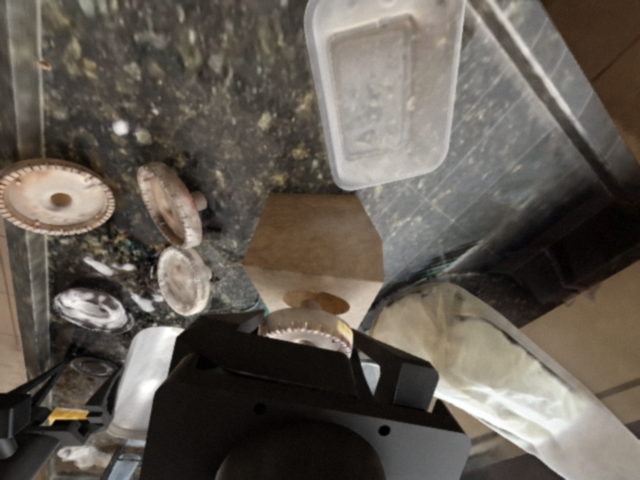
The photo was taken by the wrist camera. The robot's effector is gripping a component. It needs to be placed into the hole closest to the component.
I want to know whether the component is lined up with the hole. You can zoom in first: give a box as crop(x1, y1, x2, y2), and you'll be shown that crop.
crop(230, 240, 370, 380)
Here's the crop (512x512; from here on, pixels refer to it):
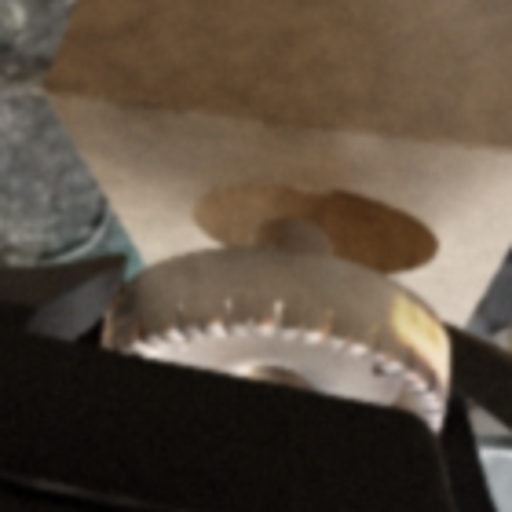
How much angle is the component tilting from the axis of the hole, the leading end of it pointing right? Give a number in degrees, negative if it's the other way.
-2
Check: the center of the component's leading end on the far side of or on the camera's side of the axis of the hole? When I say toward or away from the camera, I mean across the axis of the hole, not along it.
Camera's side
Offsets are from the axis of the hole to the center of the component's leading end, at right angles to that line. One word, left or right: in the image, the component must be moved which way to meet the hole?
right
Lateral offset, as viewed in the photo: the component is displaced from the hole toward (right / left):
Left
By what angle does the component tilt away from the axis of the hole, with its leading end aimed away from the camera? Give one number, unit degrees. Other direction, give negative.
15
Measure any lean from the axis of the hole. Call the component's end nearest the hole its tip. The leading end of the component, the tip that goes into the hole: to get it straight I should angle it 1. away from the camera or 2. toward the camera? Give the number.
2
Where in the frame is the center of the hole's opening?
(313, 235)
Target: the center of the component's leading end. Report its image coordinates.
(290, 241)
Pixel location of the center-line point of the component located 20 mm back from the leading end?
(280, 324)
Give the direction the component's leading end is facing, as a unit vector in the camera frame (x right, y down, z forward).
[0.07, -0.63, 0.77]
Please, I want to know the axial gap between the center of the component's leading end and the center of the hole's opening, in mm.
5.9
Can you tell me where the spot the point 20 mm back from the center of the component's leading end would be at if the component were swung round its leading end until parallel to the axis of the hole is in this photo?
(275, 333)
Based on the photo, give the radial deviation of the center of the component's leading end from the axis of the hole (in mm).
11.1
